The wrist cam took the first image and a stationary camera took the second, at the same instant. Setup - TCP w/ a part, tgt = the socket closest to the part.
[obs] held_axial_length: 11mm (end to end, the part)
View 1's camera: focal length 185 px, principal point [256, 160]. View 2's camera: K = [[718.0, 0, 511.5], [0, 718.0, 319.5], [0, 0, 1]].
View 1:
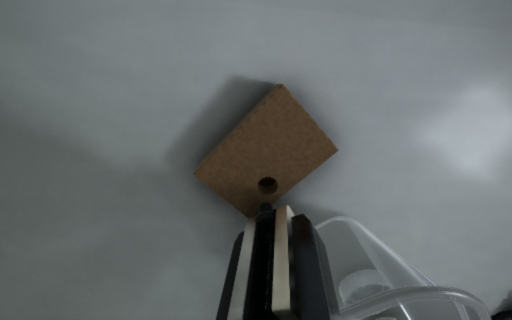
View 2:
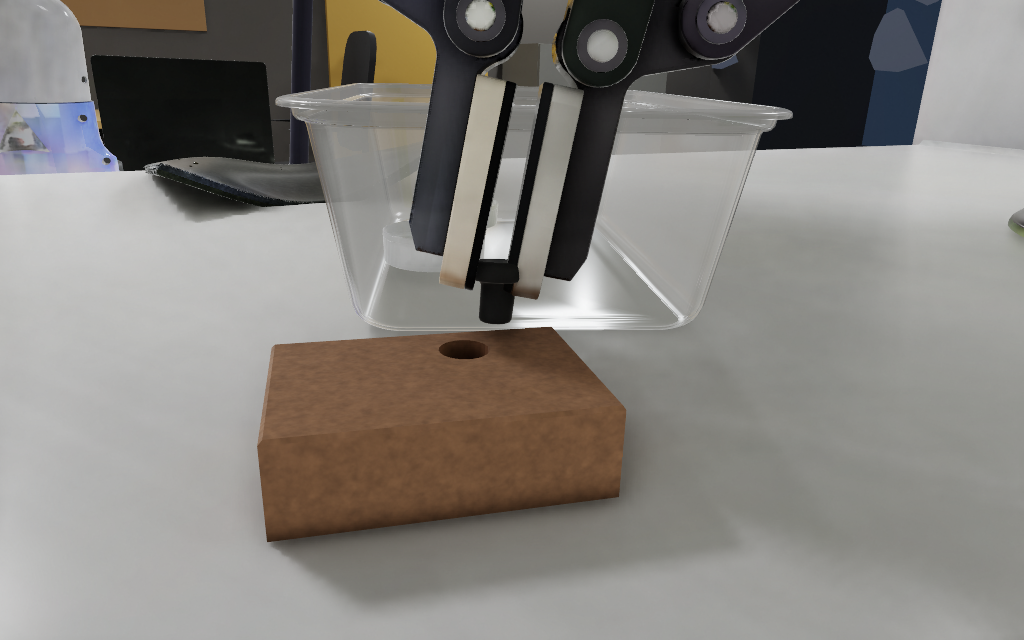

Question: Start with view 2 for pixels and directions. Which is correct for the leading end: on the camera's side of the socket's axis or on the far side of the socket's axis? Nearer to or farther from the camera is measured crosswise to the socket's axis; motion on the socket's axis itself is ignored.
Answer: far side

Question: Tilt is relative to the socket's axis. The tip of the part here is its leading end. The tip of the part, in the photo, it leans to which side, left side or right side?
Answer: left

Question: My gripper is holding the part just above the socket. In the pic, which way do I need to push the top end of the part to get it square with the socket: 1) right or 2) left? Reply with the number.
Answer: 2

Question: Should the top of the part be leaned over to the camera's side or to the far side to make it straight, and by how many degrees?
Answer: To the camera's side, 8 degrees.
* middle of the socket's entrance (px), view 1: [267, 186]
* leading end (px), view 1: [265, 205]
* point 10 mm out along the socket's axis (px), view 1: [269, 199]
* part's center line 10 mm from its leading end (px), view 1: [267, 224]
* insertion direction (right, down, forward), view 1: [-0.03, -0.38, 0.93]
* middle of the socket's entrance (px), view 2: [464, 349]
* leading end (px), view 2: [494, 322]
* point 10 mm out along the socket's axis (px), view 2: [464, 293]
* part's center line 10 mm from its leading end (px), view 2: [499, 267]
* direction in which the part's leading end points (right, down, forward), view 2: [-0.09, 0.98, 0.19]
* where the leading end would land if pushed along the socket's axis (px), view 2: [494, 335]
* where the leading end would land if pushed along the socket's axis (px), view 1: [265, 202]
